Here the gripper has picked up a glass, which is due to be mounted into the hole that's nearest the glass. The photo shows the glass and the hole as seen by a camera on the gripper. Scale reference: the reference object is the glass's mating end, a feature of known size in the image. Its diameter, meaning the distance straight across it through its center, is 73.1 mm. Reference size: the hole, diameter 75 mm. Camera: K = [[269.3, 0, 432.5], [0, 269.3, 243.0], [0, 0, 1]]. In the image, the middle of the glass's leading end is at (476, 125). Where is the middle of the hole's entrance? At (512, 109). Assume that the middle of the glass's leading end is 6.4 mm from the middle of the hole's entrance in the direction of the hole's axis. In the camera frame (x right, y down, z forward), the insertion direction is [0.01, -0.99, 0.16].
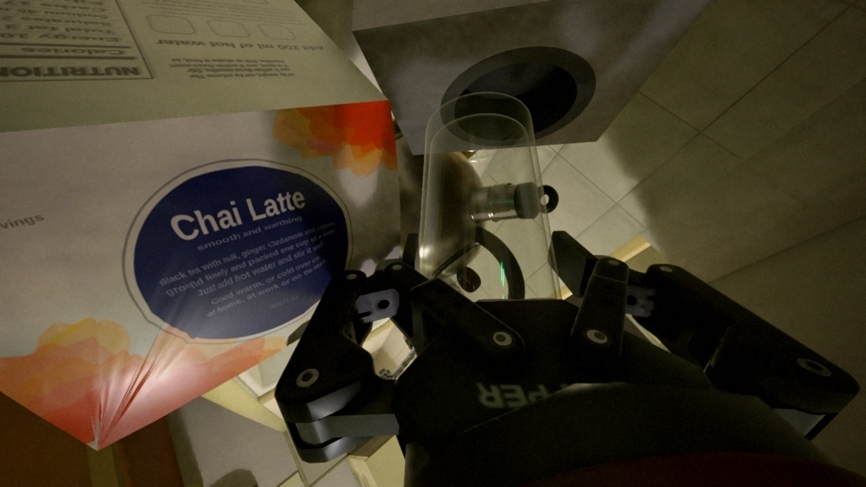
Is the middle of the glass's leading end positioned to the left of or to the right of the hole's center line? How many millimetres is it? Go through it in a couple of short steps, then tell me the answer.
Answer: Leading end at (476, 125), hole at (512, 109)
Gap along the axis ≈ 6.4 mm
Pushed straight in, it lands at (476, 116)
Its miss has a component of 36.0 px left
Scale that way ≈ 1.56 px/mm
Offset = 36.0 / 1.56 = 23.1 mm
So: left, 23.1 mm
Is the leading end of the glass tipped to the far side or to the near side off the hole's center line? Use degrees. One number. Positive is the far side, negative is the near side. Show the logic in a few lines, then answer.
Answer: If it were straight, the glass would be seen about 58° from end-on
It's seen about 57° from end-on
Its rear end leans 58 - 57 = 1° to the near side, so its leading end points to the far side
So: 1
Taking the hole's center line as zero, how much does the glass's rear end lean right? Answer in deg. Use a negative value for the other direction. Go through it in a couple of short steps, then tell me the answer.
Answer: Leading end at (476, 125)
50 mm back along its center line: (480, 196)
If it were straight, that would be at (478, 196)
The difference has a component of 2.3 px right
At about 1.57 px/mm, that's 2.3 / 1.57 = 1.5 mm
Its rear end leans asin(1.5 / 50) = 2° that way, so its leading end points left
So: 2
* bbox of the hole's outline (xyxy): [454, 62, 577, 140]
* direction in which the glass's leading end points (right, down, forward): [-0.02, -0.98, 0.17]
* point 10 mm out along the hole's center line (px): (512, 123)
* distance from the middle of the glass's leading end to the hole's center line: 23.2 mm
